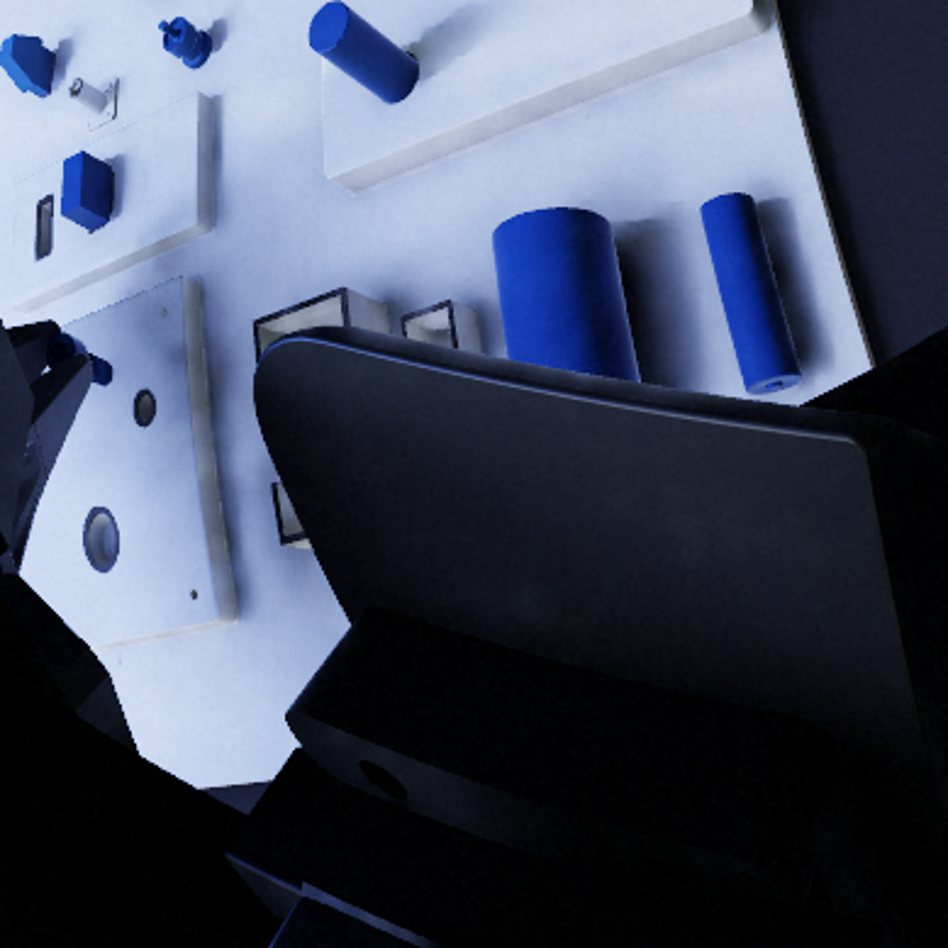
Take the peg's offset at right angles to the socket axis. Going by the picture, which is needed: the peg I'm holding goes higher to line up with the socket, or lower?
lower
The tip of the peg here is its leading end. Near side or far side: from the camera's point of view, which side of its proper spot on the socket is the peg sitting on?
Far side
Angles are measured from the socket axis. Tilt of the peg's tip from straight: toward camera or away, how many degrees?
Away, 20°
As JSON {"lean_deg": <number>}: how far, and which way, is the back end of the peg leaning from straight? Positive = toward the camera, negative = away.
{"lean_deg": 20}
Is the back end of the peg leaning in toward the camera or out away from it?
toward
